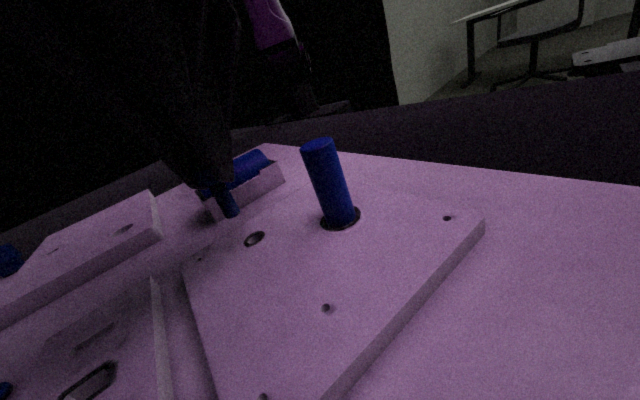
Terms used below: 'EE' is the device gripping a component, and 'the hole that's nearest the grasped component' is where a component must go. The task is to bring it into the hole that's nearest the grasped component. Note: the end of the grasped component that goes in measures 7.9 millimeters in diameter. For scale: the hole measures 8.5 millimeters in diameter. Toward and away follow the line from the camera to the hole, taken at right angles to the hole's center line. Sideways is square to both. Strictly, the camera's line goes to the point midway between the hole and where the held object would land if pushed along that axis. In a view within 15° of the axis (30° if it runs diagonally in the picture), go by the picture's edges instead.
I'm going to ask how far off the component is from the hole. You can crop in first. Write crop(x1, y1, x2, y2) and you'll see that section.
crop(170, 160, 300, 290)
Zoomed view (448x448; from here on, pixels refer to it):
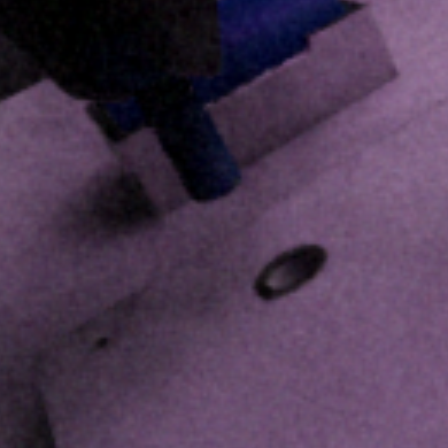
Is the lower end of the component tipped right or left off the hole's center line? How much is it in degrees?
1.2° left
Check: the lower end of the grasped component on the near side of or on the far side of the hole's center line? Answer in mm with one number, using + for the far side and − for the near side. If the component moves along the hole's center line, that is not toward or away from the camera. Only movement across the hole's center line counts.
-1.5
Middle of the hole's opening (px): (290, 269)
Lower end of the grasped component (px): (218, 188)
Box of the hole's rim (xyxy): [265, 252, 315, 288]
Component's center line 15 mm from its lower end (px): (169, 102)
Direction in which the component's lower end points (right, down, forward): [0.29, 0.84, 0.46]
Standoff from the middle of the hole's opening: 18.9 mm
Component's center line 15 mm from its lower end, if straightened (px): (167, 103)
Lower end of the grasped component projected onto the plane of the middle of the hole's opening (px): (274, 284)
